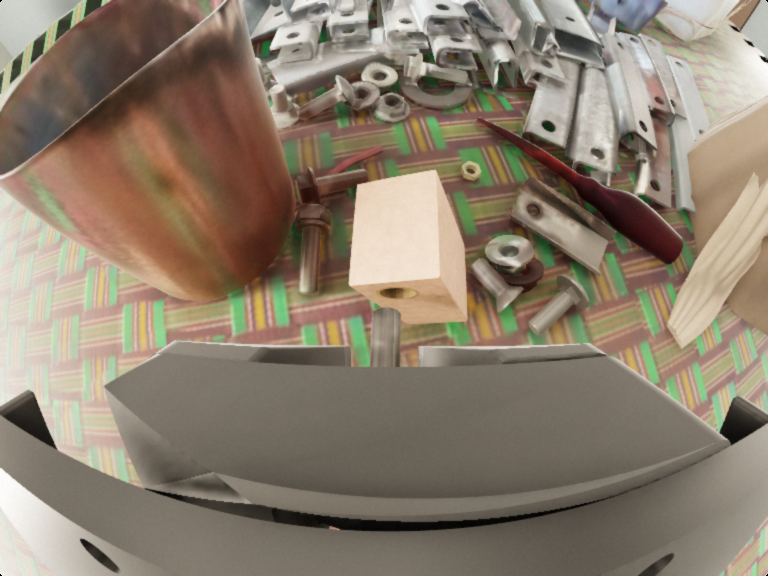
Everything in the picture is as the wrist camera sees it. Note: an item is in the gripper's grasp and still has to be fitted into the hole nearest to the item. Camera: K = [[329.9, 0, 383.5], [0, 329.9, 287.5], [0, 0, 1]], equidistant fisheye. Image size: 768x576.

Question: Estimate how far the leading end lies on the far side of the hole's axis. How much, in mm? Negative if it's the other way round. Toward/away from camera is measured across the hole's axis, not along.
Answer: 0
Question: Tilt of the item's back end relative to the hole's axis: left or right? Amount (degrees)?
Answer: 0 degrees
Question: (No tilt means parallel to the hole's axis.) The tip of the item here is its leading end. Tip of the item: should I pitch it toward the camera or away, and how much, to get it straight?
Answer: Toward, 4°
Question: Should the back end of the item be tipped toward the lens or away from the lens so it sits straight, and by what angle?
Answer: Away from the lens, 4°
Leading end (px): (386,310)
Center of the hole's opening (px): (397,293)
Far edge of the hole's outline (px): (397,298)
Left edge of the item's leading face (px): (372,310)
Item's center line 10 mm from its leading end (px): (385,338)
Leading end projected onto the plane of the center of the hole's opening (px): (387,292)
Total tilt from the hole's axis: 4 degrees
